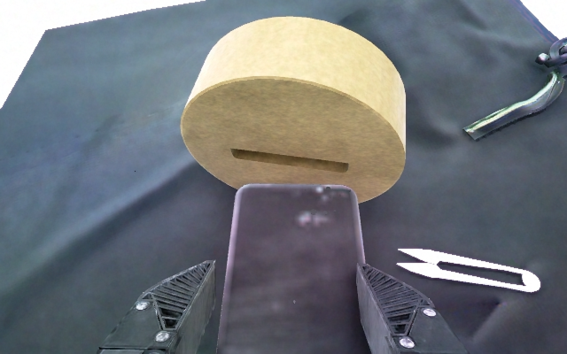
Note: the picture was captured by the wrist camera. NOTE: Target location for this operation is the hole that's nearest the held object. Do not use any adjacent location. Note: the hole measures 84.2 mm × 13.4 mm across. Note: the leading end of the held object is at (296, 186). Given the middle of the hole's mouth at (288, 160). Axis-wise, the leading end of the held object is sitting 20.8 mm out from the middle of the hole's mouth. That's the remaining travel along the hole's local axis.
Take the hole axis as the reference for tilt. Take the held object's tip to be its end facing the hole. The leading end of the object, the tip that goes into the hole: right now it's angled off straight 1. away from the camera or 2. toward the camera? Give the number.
1

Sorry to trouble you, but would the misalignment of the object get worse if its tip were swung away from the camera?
Yes

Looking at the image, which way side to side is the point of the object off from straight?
Left

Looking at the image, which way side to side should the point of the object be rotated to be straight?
Right
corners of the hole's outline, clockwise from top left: (229, 147), (349, 163), (347, 173), (233, 158)
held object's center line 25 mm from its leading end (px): (296, 220)
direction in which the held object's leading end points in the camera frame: [0.02, -0.83, 0.56]
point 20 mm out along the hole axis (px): (283, 185)
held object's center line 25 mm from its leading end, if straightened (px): (289, 221)
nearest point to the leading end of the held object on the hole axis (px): (283, 186)
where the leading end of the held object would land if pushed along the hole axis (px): (301, 160)
